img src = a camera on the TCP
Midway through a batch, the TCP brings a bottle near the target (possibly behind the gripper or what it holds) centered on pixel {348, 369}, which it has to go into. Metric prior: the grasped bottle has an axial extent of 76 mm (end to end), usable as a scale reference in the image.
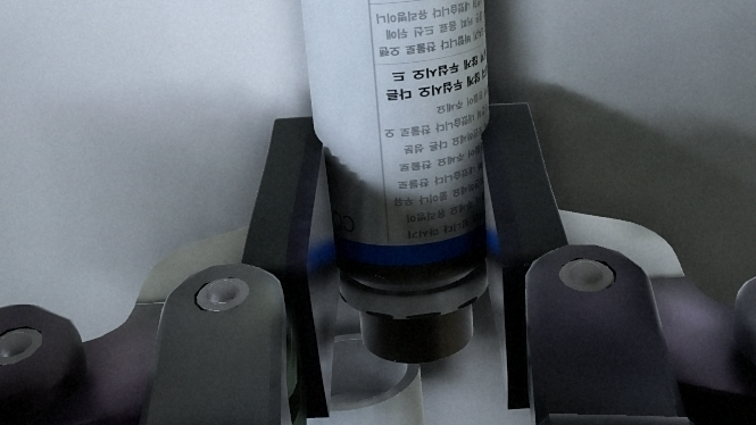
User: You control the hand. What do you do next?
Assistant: Shift the bottle 10.8 mm left and 2.4 mm away from the camera. Then push it straight in.
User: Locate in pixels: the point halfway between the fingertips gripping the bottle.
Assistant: [406, 172]
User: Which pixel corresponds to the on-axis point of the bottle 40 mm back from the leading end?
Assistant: [397, 71]
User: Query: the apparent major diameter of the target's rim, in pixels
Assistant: 119 px
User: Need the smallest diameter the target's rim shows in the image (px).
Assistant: 63 px
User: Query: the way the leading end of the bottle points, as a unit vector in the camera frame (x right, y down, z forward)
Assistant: [0.08, 0.96, 0.28]
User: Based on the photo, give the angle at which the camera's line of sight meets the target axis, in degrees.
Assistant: 59°
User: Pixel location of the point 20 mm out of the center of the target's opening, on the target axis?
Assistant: [332, 247]
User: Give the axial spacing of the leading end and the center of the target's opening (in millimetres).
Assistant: 5.6 mm
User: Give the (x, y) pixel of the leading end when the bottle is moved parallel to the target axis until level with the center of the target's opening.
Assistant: [421, 368]
